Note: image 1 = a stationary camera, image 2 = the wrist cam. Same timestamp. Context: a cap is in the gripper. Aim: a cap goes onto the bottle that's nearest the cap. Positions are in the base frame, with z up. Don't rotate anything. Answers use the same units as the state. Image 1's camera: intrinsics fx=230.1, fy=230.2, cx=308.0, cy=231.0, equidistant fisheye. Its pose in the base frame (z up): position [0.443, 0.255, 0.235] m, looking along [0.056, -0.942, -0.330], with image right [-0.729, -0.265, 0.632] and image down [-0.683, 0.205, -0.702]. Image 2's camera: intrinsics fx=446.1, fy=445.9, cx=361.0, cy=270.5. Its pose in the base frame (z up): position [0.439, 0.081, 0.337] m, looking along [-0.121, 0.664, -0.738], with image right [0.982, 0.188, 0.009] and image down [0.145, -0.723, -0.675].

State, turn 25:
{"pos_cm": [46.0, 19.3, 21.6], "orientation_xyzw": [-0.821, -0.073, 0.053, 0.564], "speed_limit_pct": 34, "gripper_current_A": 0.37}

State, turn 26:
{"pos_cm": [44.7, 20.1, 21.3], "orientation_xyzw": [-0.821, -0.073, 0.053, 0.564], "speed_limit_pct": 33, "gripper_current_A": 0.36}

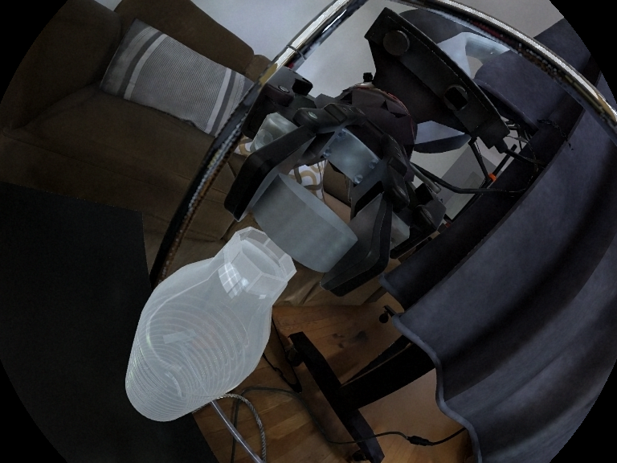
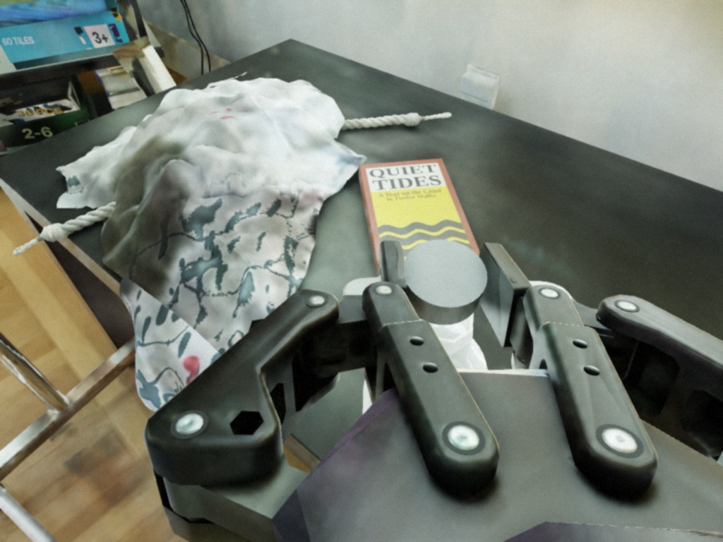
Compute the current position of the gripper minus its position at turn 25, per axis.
[-1.3, 0.8, -0.3]

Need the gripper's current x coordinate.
44.7 cm

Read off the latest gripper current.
0.36 A

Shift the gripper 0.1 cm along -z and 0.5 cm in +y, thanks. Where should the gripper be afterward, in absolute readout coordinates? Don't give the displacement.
[44.7, 20.6, 21.2]
